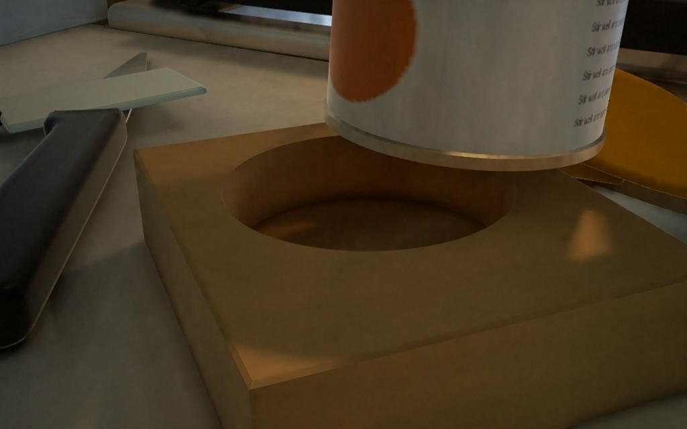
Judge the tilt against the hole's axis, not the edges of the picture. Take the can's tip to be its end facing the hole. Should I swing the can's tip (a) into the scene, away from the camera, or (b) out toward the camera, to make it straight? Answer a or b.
a
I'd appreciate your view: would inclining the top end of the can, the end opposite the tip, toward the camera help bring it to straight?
Yes
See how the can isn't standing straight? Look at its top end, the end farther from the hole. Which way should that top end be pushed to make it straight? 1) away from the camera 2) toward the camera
2
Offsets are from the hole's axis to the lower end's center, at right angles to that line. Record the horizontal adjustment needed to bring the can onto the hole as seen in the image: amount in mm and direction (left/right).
24.5 mm left
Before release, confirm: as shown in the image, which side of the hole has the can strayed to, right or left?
Right
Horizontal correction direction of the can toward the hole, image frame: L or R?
L
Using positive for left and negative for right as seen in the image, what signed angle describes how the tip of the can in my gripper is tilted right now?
4.5°
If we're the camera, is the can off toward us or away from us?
away from us
